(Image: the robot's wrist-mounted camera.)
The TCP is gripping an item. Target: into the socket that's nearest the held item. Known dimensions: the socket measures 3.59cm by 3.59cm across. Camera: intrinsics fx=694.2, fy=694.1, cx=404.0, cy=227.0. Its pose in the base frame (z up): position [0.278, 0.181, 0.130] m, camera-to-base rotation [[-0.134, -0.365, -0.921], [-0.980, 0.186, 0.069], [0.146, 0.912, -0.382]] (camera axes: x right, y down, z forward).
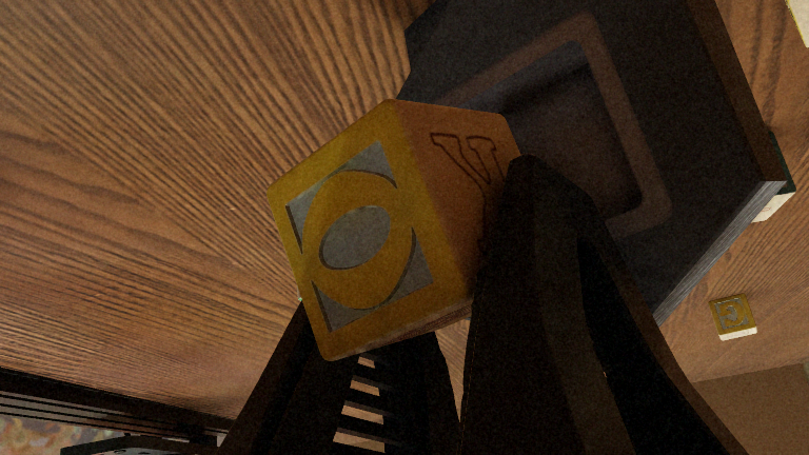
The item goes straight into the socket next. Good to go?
No. Roll the item 3° clockwise, as seen from its back end. Shift the item 12.8 mm toward the top of the picture. Then push it straight in.
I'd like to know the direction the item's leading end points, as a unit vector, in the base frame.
[-0.79, -0.56, -0.26]
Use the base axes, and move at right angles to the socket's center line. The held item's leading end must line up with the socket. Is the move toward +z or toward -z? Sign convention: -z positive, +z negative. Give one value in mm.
11.6
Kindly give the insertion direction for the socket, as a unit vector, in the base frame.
[-0.79, -0.55, -0.27]
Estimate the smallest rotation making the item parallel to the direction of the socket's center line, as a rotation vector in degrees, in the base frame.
[0, 0, -1]
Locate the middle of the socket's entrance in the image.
[533, 156]
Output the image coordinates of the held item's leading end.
[468, 225]
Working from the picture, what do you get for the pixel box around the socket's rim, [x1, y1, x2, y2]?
[439, 35, 646, 266]
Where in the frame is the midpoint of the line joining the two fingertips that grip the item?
[452, 211]
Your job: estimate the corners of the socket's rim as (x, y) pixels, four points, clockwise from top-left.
[439, 117], [577, 35], [646, 204], [493, 266]
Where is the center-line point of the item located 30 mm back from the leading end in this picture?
[355, 236]
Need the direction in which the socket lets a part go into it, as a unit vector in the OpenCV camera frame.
[0.61, -0.06, 0.79]
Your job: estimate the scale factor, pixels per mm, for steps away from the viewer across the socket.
4.4
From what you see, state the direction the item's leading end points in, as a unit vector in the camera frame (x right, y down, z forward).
[0.62, -0.06, 0.79]
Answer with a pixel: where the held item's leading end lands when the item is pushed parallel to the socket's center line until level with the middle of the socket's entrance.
[536, 218]
